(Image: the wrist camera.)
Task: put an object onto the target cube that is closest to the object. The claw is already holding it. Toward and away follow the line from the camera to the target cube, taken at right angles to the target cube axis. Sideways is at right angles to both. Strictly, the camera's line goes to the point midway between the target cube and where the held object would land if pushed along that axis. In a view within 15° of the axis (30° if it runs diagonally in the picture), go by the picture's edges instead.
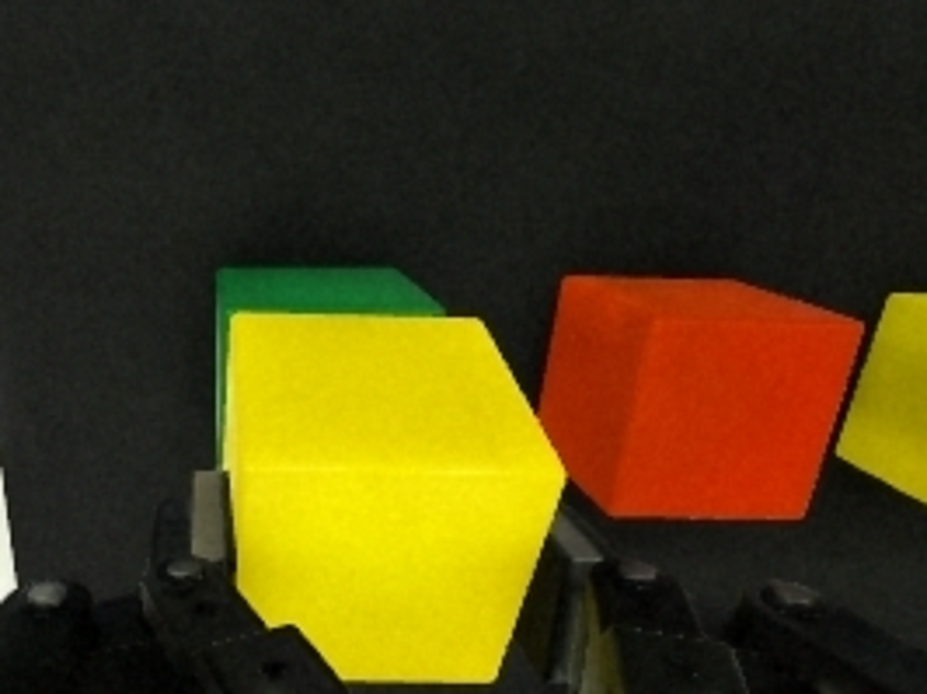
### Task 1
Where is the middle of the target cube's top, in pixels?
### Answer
x=328, y=414
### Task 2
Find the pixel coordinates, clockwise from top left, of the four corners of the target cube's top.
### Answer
x=221, y=307, x=448, y=306, x=426, y=511, x=220, y=512
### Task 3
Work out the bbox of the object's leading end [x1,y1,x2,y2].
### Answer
[221, 308, 482, 507]
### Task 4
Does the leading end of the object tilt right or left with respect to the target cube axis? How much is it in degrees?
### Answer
7° right
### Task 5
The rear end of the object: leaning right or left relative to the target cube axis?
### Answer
left
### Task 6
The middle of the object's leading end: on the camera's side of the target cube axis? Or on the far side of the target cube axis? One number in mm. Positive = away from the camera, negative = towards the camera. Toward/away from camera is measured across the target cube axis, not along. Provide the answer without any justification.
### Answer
-3.8
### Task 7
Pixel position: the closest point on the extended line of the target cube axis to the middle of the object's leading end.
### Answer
x=338, y=436
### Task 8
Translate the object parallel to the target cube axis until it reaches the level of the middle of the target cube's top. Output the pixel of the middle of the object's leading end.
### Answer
x=332, y=396
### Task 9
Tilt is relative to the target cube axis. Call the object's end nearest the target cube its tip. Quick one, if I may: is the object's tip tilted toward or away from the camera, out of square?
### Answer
Toward
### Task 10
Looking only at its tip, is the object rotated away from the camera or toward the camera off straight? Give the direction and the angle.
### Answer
Toward the camera, 13°
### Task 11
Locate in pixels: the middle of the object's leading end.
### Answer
x=341, y=416
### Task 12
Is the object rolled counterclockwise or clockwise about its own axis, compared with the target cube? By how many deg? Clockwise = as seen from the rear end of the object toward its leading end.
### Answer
1° clockwise
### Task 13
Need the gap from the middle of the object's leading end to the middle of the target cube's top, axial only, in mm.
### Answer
13.6
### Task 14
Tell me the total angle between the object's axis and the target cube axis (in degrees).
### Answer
14
